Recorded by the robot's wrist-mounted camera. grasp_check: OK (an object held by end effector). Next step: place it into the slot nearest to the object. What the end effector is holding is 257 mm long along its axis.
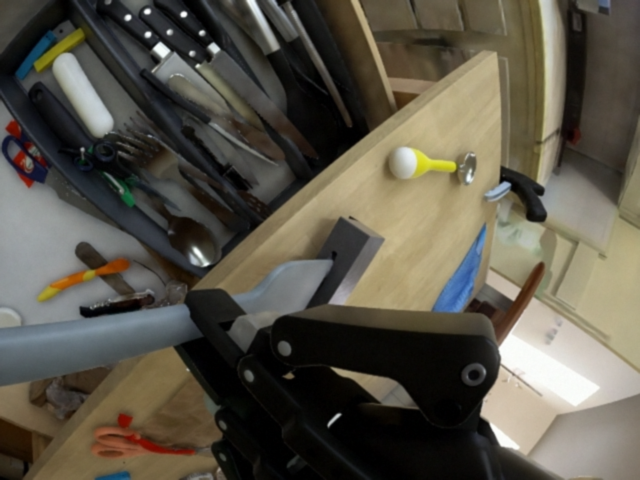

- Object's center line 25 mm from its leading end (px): [299, 293]
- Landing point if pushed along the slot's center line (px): [317, 288]
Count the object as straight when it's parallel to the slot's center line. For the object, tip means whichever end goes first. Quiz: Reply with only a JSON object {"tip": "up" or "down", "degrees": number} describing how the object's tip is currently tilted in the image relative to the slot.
{"tip": "up", "degrees": 2}
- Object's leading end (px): [316, 288]
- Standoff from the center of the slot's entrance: 1.7 mm
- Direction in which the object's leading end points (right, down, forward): [0.45, 0.02, 0.89]
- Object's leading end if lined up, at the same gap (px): [314, 284]
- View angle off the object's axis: 29 degrees
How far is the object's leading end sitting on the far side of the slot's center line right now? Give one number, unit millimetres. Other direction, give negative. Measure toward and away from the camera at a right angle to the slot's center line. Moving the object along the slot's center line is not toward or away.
-0.6
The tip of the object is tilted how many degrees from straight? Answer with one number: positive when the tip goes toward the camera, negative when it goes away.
-2°
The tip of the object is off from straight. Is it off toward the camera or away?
away
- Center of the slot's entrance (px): [316, 284]
